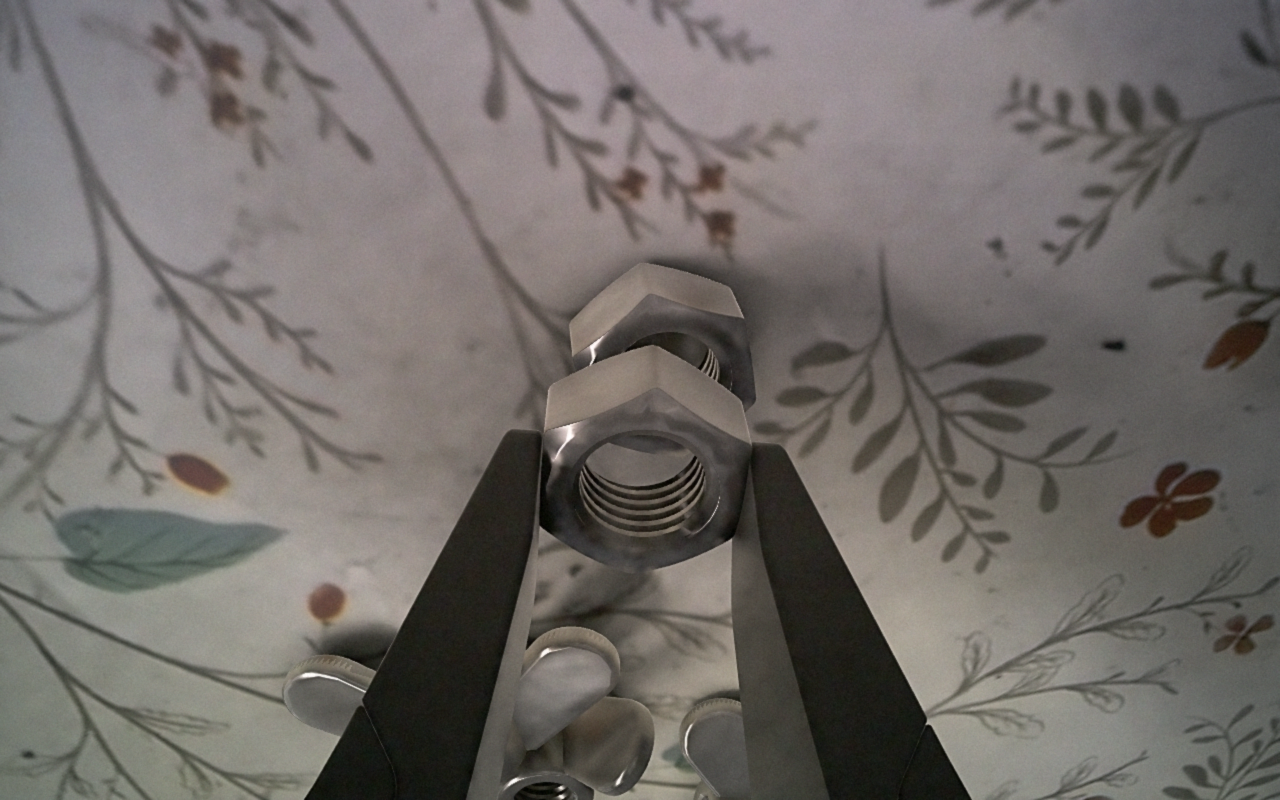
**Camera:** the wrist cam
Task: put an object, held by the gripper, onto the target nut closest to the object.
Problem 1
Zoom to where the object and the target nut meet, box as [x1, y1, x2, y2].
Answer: [330, 100, 830, 600]
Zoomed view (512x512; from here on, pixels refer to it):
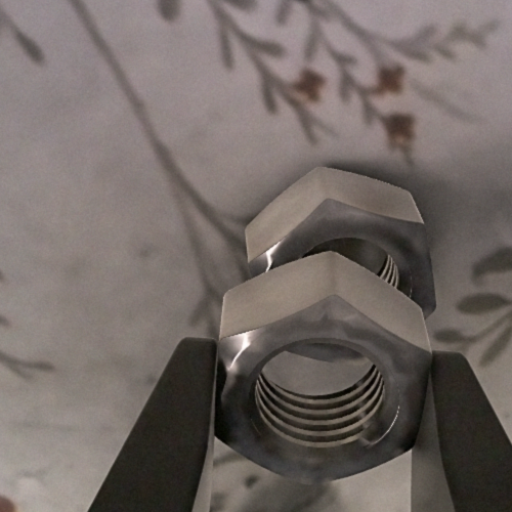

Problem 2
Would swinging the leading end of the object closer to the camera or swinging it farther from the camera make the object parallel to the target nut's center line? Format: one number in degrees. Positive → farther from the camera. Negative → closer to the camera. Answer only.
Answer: -1.9

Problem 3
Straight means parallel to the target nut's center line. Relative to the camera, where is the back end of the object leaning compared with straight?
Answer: Toward the camera

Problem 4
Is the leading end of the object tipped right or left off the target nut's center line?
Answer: right

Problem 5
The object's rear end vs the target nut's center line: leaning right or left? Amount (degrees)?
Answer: 4.5° left

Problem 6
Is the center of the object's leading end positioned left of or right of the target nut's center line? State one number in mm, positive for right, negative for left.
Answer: -4.9

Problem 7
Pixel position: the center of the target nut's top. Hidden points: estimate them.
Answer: (346, 292)

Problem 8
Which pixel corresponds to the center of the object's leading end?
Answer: (317, 341)

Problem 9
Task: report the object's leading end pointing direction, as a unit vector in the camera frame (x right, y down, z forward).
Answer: [-0.03, -0.53, 0.85]

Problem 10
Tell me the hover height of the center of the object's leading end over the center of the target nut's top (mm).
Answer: 10.1

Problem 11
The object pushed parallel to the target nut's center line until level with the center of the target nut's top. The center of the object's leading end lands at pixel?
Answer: (308, 296)
